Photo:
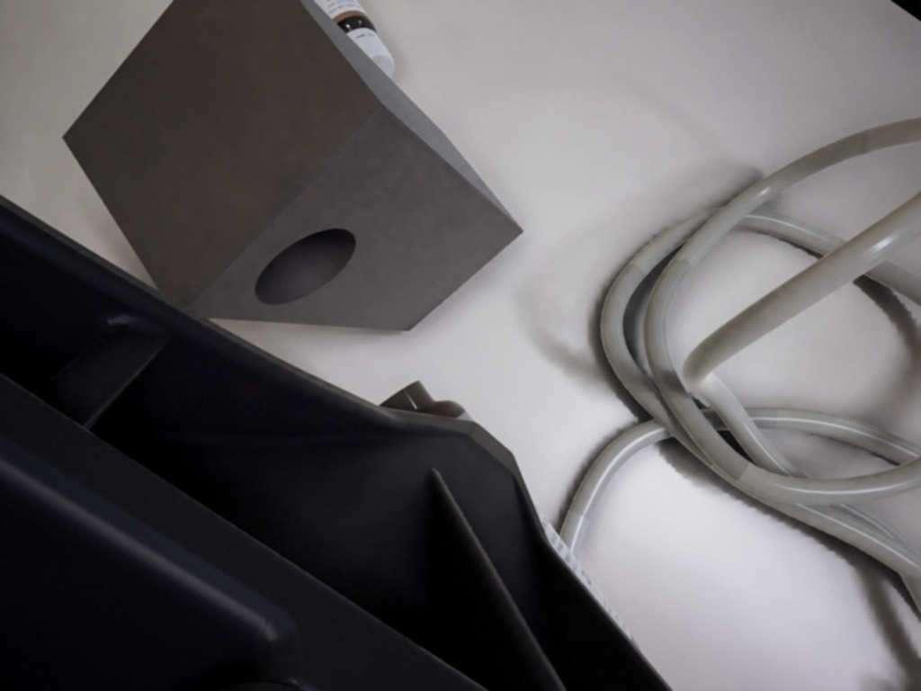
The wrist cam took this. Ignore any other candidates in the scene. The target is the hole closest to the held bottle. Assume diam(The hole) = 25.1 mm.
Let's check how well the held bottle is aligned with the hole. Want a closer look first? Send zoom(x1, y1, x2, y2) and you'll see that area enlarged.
zoom(160, 180, 510, 530)
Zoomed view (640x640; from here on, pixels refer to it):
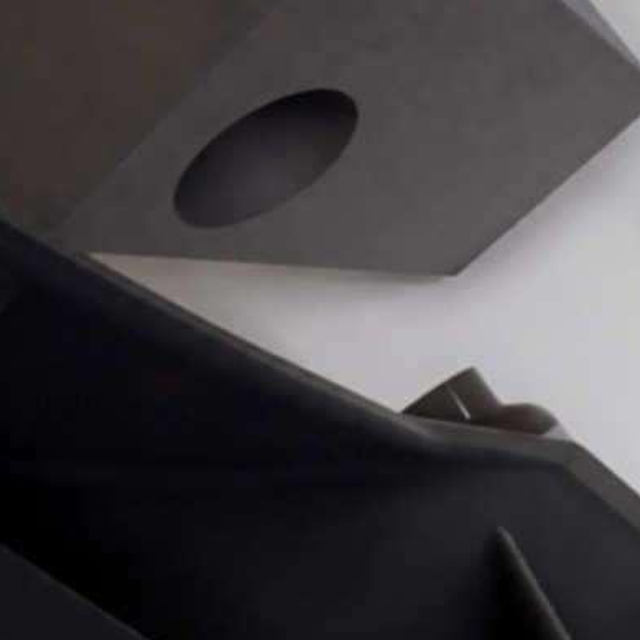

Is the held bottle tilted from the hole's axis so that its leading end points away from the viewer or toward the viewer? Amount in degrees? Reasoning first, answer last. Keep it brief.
If it were straight, the held bottle would be seen about 79° from end-on
It's seen about 84° from end-on
Its tail end leans 84 - 79 = 5° away from the viewer, so its leading end points toward the viewer
Answer: Toward, 5°

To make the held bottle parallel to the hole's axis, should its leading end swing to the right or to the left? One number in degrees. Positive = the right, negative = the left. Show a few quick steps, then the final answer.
Leading end at (417, 409)
10 mm back along its center line: (469, 481)
If it were straight, that would be at (468, 482)
The difference has a component of 1.1 px to the right
At about 9.16 px/mm, that's 1.1 / 9.16 = 0.1 mm
Its tail end leans asin(0.1 / 10) = 1° that way, so its leading end points to the left
Answer: 1

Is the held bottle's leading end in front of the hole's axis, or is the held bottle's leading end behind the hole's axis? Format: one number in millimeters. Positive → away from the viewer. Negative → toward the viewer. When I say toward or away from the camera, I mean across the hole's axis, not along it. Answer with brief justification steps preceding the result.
Leading end at (417, 409), hole at (269, 161)
Gap along the axis ≈ 35.6 mm
Pushed straight in, it lands at (248, 167)
Its miss has a component of 6.2 px toward the viewer
Scale that way ≈ 3.81 px/mm
Offset = 6.2 / 3.81 = 1.6 mm
Answer: -1.6

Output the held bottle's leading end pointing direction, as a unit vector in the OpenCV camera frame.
[-0.60, -0.80, 0.11]

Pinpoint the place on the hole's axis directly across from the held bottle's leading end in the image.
(437, 398)
